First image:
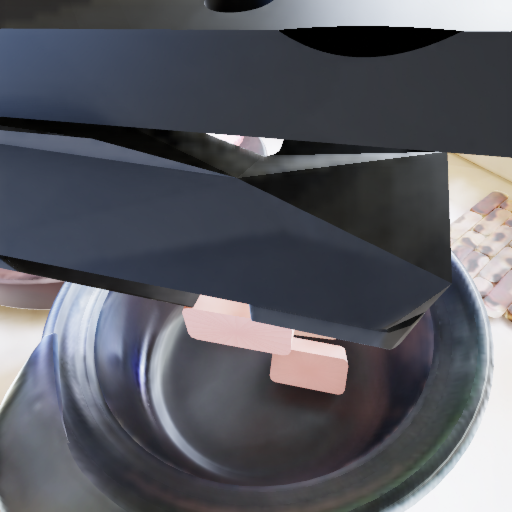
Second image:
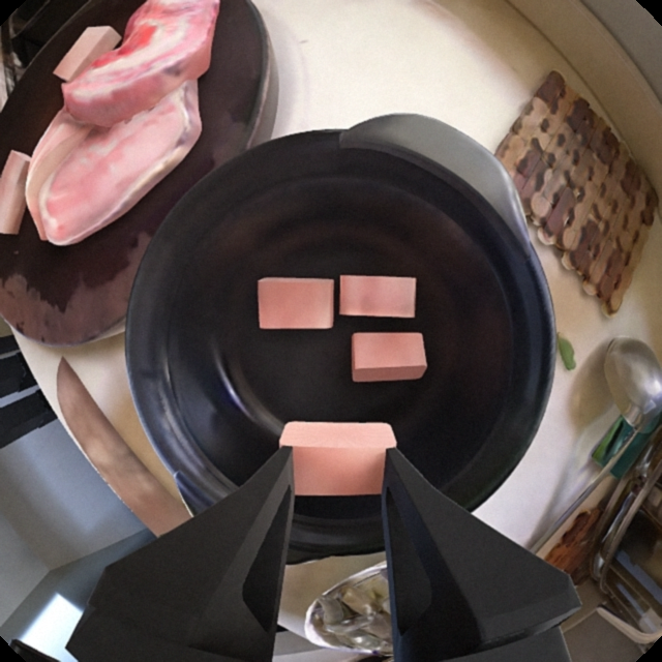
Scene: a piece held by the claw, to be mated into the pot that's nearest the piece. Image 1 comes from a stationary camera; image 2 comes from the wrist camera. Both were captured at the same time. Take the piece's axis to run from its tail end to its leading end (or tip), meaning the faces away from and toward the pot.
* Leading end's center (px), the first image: [245, 325]
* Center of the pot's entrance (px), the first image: [256, 276]
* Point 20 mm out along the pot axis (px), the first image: [254, 243]
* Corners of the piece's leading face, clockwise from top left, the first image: [209, 297], [296, 313], [288, 358], [191, 338]
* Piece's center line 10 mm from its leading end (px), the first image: [243, 309]
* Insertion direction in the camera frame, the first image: [0.04, 0.72, 0.69]
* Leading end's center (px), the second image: [338, 445]
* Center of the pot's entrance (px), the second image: [332, 378]
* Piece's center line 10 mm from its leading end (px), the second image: [337, 459]
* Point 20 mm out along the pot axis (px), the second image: [329, 398]
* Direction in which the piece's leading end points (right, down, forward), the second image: [0.03, -0.14, 0.99]
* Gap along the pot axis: 0.1 cm
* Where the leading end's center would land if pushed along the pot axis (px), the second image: [338, 444]
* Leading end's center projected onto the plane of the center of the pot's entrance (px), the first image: [245, 326]

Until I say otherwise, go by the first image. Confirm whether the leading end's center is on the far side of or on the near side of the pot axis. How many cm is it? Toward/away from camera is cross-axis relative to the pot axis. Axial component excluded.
2.7 cm to the near side

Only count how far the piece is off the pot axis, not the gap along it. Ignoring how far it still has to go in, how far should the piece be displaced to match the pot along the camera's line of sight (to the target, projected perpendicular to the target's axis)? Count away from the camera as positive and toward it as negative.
+27 mm

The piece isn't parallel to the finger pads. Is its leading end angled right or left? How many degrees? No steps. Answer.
0 degrees

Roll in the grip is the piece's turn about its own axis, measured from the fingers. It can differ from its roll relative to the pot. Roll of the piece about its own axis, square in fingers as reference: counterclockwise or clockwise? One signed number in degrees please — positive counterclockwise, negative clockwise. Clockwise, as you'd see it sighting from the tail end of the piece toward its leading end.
1

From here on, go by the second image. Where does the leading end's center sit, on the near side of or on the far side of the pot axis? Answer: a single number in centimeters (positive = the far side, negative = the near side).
2.7

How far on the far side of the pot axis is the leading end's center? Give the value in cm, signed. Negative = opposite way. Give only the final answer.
2.7

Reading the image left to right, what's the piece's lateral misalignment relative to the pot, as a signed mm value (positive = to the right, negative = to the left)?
+4 mm
